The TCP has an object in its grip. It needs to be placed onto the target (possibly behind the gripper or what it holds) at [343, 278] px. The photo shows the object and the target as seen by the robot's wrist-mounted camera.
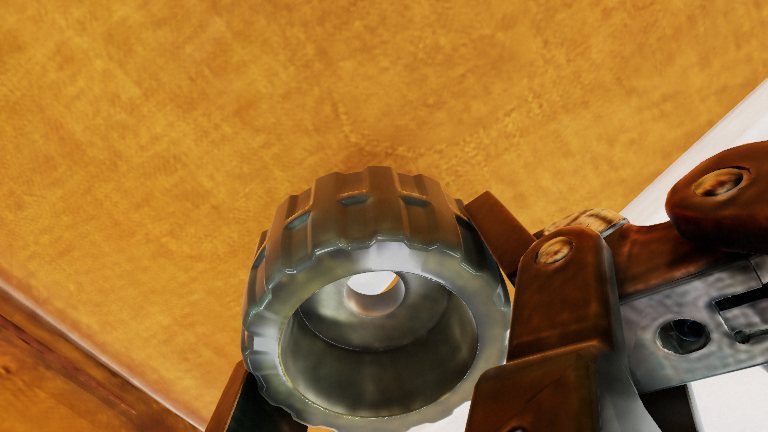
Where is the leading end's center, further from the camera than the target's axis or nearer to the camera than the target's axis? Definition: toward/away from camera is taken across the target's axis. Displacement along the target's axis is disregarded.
nearer

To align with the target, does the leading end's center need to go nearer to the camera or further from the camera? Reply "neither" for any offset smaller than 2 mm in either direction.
further

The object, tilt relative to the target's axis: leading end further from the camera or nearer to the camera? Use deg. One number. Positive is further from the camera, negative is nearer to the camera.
-1

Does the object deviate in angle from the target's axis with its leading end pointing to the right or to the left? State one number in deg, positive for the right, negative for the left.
-1

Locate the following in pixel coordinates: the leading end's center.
[372, 270]

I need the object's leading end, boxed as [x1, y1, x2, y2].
[256, 163, 483, 352]

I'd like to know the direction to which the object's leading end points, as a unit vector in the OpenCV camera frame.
[-0.08, -0.48, 0.87]

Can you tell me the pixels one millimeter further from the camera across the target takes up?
3.1

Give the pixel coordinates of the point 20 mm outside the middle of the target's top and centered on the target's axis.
[342, 329]

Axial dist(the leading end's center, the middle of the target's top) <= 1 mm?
yes

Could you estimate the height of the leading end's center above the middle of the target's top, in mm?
0.8 mm

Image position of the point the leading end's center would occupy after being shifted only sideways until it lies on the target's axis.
[343, 280]

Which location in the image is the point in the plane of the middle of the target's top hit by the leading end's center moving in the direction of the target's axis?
[371, 268]
